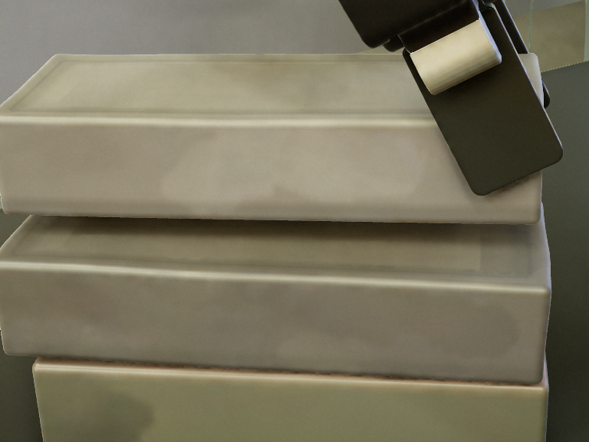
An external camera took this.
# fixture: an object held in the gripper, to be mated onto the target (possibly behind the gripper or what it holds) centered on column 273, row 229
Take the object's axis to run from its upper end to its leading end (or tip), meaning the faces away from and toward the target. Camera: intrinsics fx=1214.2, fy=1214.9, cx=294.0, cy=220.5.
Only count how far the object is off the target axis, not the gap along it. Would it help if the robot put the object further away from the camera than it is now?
No

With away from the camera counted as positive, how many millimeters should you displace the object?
-12.8 mm

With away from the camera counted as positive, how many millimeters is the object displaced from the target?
12.8 mm

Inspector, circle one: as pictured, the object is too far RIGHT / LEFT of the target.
Right
